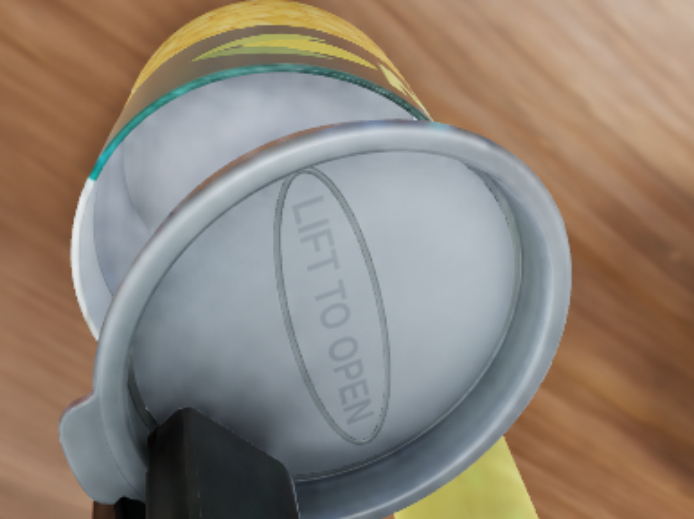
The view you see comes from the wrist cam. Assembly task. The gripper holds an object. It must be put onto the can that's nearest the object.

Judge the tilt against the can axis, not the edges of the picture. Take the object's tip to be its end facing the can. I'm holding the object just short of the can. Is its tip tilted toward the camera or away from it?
Toward the camera.

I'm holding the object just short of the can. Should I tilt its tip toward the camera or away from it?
Away from the camera.

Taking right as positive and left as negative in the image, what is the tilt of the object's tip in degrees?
-11.6°

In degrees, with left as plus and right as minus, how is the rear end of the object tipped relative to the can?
-11.6°

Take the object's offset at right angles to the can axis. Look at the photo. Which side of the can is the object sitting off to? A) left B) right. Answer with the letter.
B

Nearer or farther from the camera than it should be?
farther

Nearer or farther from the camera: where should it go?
nearer

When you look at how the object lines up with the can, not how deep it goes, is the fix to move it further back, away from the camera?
No
